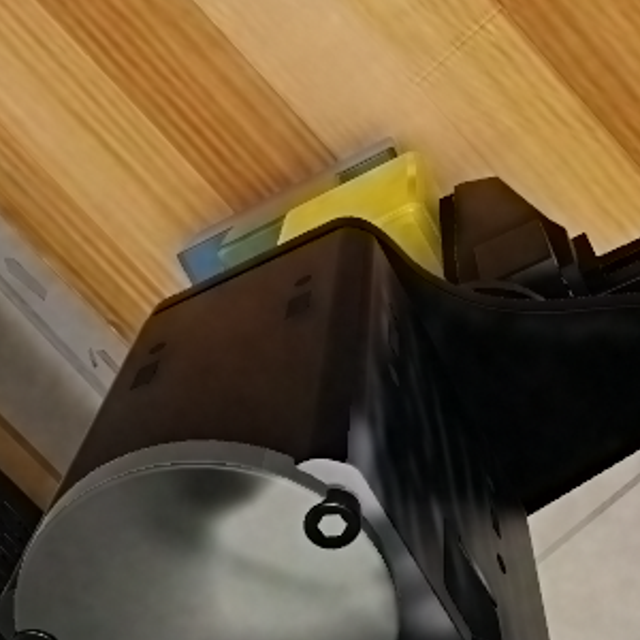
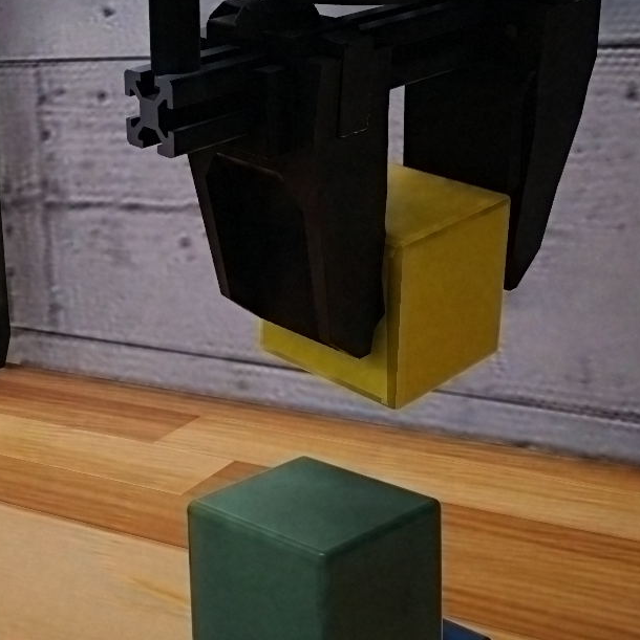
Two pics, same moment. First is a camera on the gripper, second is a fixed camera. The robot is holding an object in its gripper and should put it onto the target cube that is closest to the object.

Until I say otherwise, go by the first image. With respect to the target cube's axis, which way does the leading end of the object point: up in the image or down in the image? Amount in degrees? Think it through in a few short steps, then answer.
Leading end at (385, 243)
10 mm back along its center line: (384, 264)
If it were straight, that would be at (386, 254)
The difference has a component of 10.7 px down in the image
At about 5.23 px/mm, that's 10.7 / 5.23 = 2.0 mm
Its back end leans asin(2.0 / 10) = 12° that way, so its leading end points up in the image
Answer: Up, 12°
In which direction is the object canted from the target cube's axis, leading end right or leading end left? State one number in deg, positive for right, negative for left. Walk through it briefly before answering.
Leading end at (385, 243)
10 mm back along its center line: (384, 264)
If it were straight, that would be at (386, 254)
The difference has a component of 1.9 px left
At about 5.33 px/mm, that's 1.9 / 5.33 = 0.4 mm
Its back end leans asin(0.4 / 10) = 2° that way, so its leading end points right
Answer: 2
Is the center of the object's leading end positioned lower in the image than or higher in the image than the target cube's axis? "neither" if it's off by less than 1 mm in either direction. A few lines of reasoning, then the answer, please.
Leading end at (385, 243), target cube at (305, 282)
Gap along the axis ≈ 19.2 mm
Pushed straight on, it lands at (384, 225)
Its miss has a component of 56.0 px up in the image
Scale that way ≈ 4.51 px/mm
Offset = 56.0 / 4.51 = 12.4 mm
Answer: Higher
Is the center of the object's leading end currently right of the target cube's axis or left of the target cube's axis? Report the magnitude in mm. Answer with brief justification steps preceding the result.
Leading end at (385, 243), target cube at (305, 282)
Gap along the axis ≈ 19.2 mm
Pushed straight on, it lands at (384, 225)
Its miss has a component of 79.2 px right
Scale that way ≈ 4.61 px/mm
Offset = 79.2 / 4.61 = 17.2 mm
Answer: Right, 17.2 mm
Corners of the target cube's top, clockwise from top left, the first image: (212, 252), (332, 190), (396, 311), (278, 372)
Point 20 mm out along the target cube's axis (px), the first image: (298, 307)
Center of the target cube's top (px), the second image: (312, 498)
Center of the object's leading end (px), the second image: (377, 352)
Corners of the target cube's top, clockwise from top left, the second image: (182, 499), (303, 451), (445, 497), (322, 557)
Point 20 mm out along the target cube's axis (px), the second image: (308, 380)
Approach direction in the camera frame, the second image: [0.05, 0.98, 0.19]
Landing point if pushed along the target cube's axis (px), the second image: (379, 457)
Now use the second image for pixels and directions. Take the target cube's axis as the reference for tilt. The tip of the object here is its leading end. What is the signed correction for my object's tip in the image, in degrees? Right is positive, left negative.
3°
